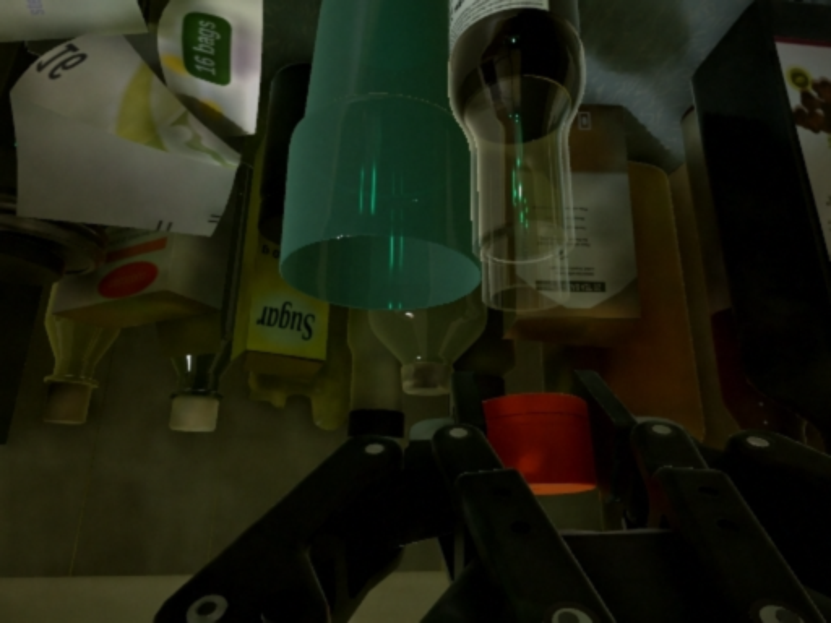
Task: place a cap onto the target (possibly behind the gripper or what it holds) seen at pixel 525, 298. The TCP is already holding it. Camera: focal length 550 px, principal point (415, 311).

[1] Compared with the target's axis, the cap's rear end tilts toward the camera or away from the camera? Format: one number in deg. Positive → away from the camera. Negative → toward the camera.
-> -5
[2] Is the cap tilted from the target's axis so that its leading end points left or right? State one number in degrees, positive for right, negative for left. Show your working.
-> Leading end at (528, 407)
20 mm back along its center line: (535, 480)
If it were straight, that would be at (532, 480)
The difference has a component of 3.6 px right
At about 3.77 px/mm, that's 3.6 / 3.77 = 1.0 mm
Its rear end leans asin(1.0 / 20) = 3° that way, so its leading end points left
So: -3
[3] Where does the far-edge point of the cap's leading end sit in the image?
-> (529, 419)
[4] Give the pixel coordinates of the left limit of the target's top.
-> (481, 300)
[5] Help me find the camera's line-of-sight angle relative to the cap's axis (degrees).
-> 77 degrees
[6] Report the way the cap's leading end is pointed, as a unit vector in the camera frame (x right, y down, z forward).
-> [-0.01, -0.92, 0.40]
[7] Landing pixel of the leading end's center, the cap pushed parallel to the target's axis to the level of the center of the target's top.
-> (523, 298)
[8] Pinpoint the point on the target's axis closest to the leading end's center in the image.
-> (530, 407)
